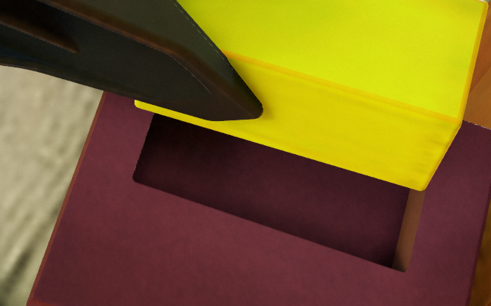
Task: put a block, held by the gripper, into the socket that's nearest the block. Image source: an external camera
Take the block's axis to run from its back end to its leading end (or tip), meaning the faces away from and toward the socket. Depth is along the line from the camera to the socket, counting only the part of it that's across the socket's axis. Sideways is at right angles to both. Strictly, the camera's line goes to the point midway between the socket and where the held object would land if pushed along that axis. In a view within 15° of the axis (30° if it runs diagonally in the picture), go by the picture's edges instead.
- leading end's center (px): (295, 91)
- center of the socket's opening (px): (287, 164)
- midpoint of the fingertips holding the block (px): (255, 52)
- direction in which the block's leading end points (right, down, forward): [-0.10, 0.41, 0.91]
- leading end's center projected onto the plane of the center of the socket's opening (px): (258, 165)
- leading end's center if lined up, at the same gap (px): (327, 90)
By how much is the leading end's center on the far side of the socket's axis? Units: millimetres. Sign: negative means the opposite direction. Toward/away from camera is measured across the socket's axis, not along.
-4
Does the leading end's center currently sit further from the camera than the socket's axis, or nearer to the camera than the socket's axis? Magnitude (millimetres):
nearer, 4 mm
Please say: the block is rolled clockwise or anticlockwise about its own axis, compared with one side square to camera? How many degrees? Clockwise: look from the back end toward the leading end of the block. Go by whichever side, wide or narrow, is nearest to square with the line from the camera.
anticlockwise, 1°
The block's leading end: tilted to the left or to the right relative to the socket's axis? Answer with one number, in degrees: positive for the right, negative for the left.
+4
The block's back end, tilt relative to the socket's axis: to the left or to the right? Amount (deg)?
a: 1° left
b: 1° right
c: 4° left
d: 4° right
c
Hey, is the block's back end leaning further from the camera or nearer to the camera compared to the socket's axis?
nearer
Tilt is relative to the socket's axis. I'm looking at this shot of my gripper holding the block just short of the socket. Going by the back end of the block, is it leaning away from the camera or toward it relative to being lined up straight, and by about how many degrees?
Toward the camera, 2°
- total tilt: 5°
